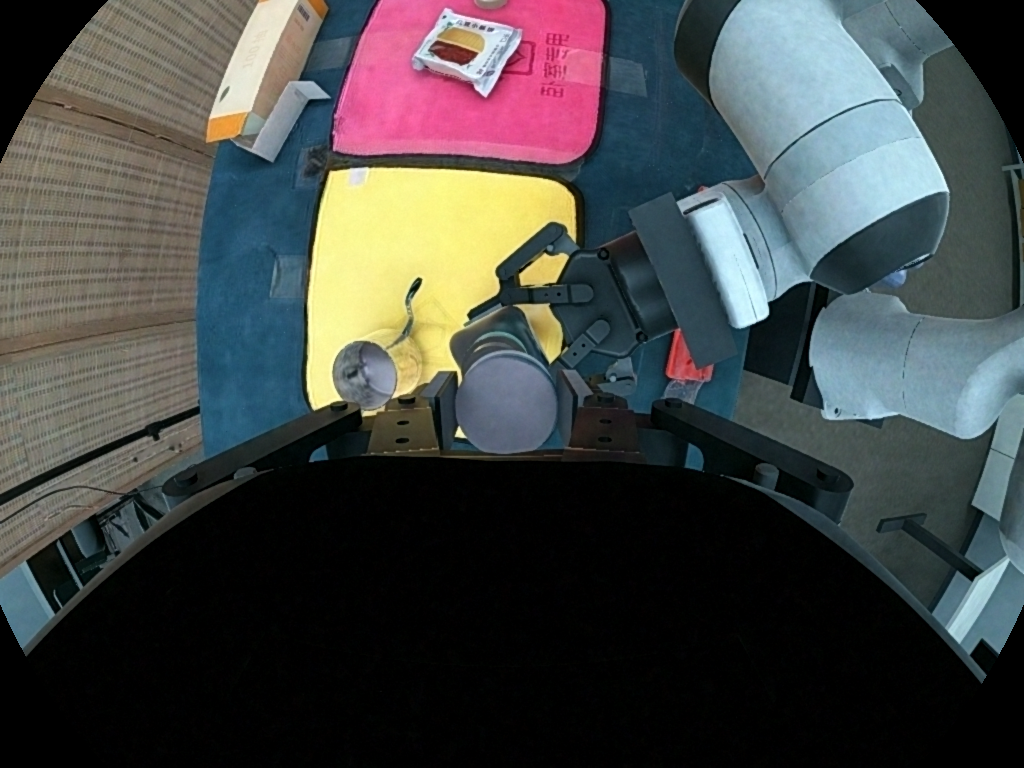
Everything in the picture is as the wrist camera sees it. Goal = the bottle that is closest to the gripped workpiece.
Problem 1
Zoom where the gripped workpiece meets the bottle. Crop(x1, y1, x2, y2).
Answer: crop(410, 290, 600, 480)
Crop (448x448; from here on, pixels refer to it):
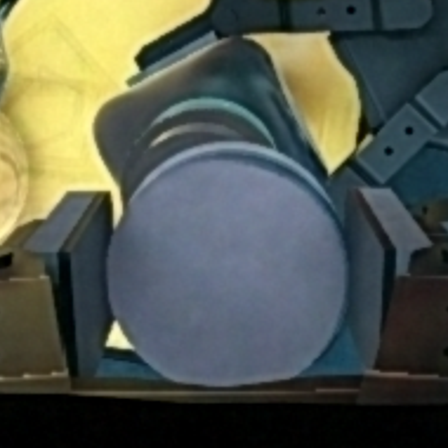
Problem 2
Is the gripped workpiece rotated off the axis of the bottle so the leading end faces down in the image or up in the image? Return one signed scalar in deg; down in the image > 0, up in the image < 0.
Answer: 2
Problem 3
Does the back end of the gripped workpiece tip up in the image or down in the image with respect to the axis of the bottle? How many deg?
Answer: up, 2 degrees
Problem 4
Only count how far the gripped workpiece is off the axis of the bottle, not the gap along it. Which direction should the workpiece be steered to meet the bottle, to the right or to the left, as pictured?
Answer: It should be steered to the left.
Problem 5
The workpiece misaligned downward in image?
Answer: Yes
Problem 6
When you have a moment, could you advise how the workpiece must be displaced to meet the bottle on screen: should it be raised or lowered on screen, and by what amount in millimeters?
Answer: Raised, 2.5 mm
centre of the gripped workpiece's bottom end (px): [230, 252]
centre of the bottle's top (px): [198, 207]
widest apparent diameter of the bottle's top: 153 px
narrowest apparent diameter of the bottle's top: 149 px
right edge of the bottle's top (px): [275, 208]
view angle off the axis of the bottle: 11 degrees
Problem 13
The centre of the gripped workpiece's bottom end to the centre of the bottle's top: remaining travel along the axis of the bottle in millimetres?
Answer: Hard to tell from nearly end-on: probably 16 to 35 mm. A look from the side would help.
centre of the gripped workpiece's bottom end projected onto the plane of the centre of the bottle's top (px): [233, 220]
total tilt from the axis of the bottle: 2 degrees
